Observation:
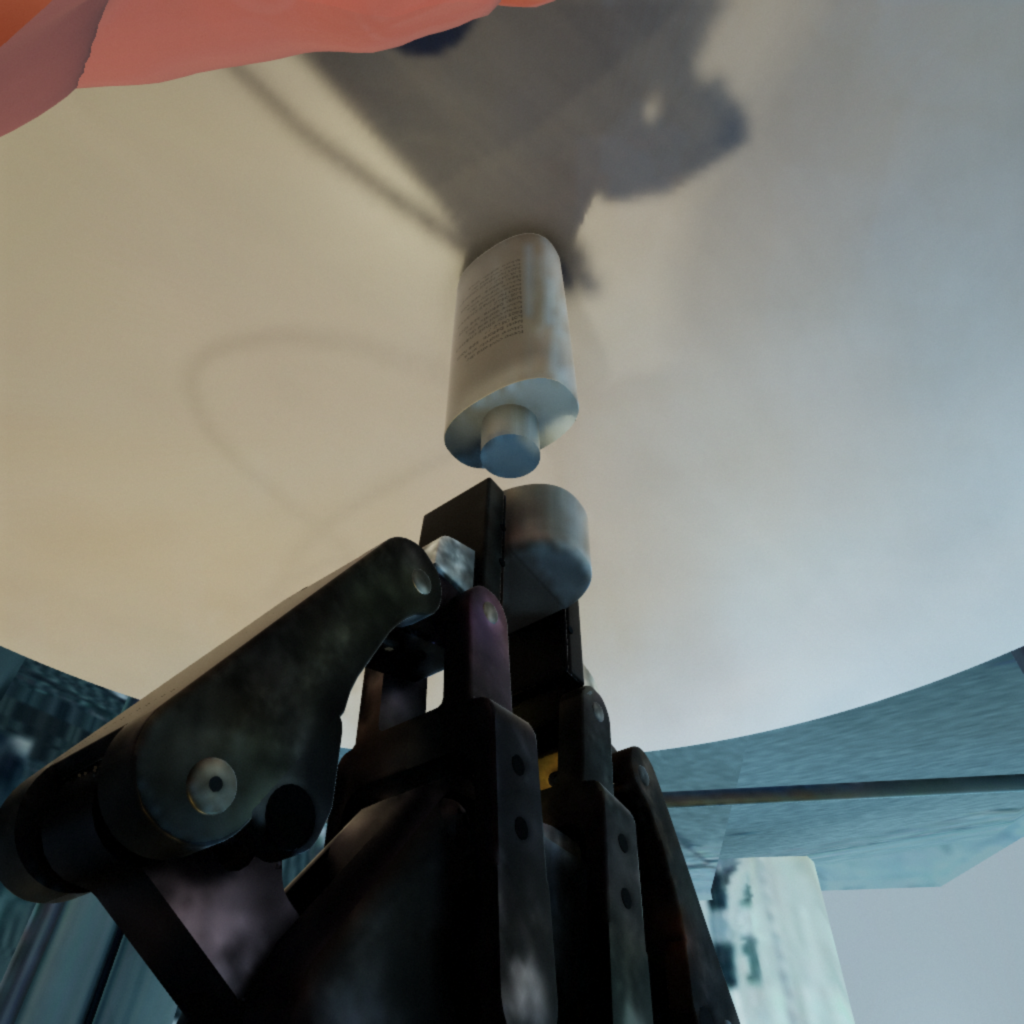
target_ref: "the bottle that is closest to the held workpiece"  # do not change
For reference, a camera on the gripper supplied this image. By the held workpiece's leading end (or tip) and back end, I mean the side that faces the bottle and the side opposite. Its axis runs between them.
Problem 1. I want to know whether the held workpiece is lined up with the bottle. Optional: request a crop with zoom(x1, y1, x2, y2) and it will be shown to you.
zoom(390, 390, 660, 660)
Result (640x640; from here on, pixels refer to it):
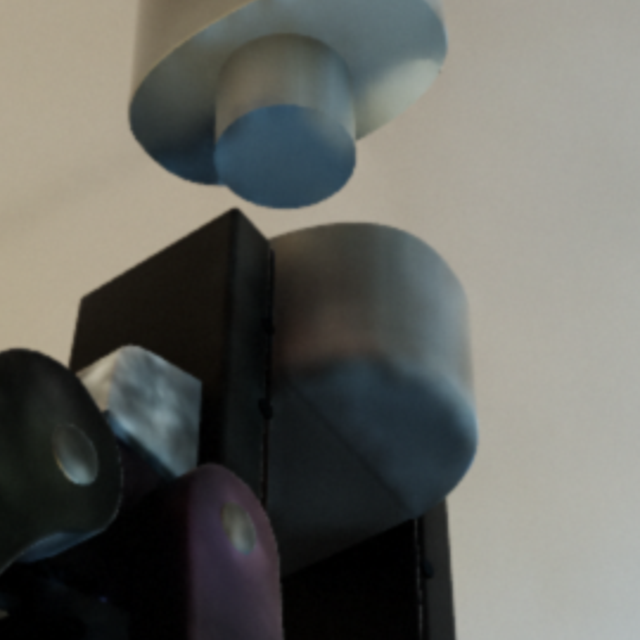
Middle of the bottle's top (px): (285, 158)

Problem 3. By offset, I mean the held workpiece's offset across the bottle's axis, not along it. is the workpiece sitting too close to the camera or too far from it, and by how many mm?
too close to the camera, 2.3 mm

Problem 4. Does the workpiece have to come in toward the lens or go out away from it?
out
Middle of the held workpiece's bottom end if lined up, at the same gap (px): (289, 364)

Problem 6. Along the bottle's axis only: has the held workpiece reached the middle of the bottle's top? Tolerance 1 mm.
No
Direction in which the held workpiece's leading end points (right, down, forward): [0.04, -0.64, 0.77]
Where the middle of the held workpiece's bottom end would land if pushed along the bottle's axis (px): (271, 145)

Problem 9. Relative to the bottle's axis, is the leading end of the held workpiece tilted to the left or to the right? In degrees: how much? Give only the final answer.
3° right
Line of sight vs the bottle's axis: 43°

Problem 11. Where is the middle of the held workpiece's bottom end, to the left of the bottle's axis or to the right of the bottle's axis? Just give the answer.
Left

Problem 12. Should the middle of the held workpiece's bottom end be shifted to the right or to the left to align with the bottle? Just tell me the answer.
Right

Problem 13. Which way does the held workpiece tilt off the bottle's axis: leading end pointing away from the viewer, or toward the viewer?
Away

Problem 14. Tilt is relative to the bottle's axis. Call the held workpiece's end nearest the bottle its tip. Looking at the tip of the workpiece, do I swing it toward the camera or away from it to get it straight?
Toward
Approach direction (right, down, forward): [-0.01, -0.74, 0.67]
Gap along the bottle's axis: 33.5 mm
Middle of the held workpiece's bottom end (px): (273, 351)
